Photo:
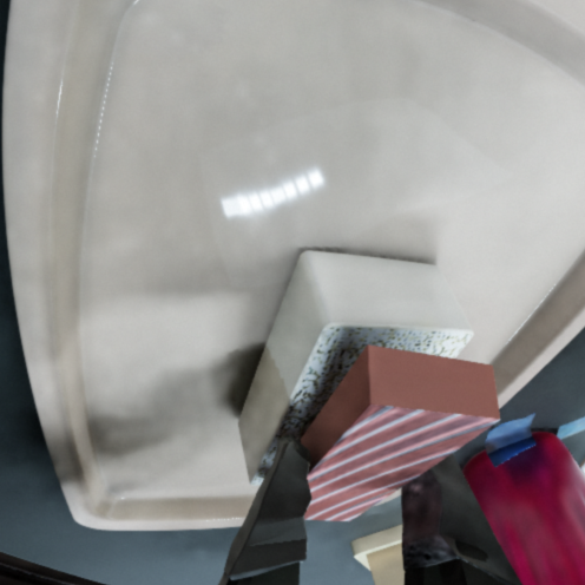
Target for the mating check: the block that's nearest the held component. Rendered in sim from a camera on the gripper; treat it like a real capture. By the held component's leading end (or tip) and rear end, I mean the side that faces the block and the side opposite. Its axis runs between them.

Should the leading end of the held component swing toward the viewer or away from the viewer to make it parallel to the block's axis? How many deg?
2.4 degrees away

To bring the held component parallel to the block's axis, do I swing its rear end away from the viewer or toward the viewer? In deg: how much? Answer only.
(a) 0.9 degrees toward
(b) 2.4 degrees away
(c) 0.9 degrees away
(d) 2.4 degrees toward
d

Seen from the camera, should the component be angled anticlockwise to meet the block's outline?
No

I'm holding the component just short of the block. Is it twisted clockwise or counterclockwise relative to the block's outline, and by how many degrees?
Counterclockwise, 3.8 degrees.

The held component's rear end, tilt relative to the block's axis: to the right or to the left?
Left

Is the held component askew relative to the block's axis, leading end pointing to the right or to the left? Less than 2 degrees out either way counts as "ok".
Right

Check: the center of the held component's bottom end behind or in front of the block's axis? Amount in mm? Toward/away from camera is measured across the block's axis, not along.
7.7 mm in front

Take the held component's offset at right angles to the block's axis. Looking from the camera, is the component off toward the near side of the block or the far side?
Near side

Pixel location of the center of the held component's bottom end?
[354, 438]

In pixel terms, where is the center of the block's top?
[346, 424]

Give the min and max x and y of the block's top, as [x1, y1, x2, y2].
[246, 326, 480, 490]

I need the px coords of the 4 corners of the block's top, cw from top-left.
[330, 326], [480, 335], [355, 480], [246, 490]

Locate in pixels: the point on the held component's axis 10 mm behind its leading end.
[356, 480]

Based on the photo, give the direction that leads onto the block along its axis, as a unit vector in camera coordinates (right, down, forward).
[-0.26, -0.84, 0.47]

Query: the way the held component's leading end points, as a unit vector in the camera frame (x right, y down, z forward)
[-0.03, -0.91, 0.42]

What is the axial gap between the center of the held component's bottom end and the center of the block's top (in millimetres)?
7.9

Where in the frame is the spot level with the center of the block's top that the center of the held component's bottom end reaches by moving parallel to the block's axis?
[345, 409]
